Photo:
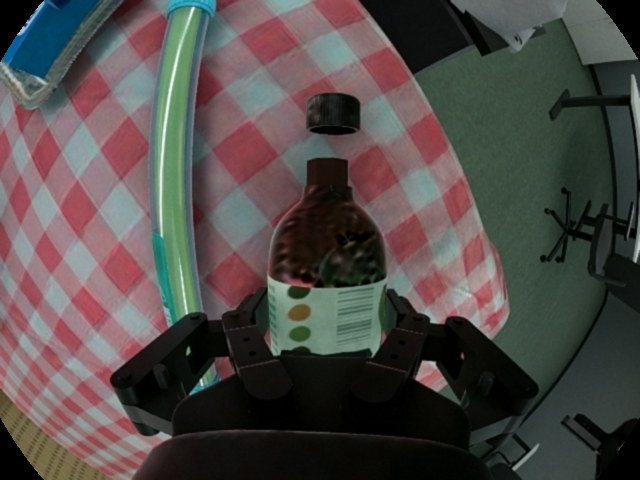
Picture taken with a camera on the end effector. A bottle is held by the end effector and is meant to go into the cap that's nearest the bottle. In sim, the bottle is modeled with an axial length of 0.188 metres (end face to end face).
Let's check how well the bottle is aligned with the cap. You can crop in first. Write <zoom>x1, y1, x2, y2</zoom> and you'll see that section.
<zoom>230, 80, 470, 320</zoom>
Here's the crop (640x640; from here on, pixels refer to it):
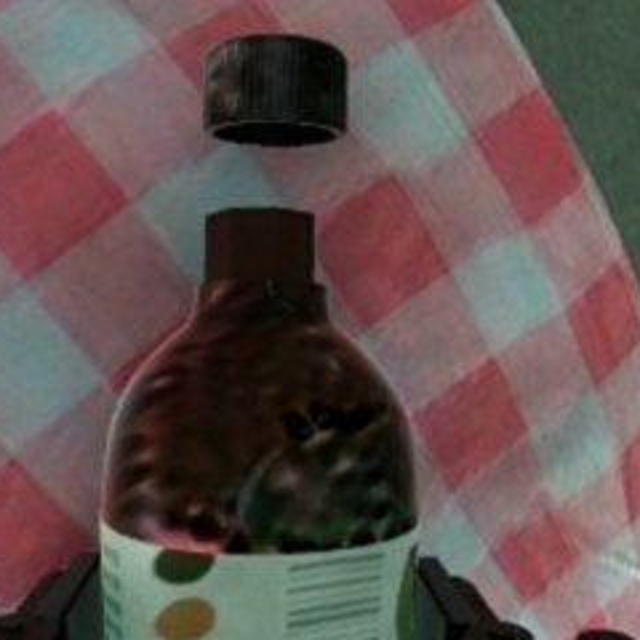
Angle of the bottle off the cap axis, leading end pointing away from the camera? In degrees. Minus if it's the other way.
8
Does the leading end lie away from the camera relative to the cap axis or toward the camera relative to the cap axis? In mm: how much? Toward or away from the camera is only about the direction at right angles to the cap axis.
Unclear from this view: somewhere between 3.0 mm toward and 9.0 mm away. A closer look or another angle would help.
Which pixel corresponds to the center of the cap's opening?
(274, 135)
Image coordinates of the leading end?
(262, 218)
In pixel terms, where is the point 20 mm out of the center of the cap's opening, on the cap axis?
(272, 234)
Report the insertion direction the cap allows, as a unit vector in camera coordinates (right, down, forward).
[0.02, -0.97, -0.24]
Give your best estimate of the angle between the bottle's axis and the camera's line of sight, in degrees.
78°
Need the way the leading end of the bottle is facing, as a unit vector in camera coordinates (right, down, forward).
[0.01, -0.99, -0.10]
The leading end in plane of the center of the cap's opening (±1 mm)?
No
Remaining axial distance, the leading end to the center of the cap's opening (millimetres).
16.5 mm
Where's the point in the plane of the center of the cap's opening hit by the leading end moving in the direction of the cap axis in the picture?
(263, 138)
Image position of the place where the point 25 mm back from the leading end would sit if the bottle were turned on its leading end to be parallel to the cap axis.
(259, 339)
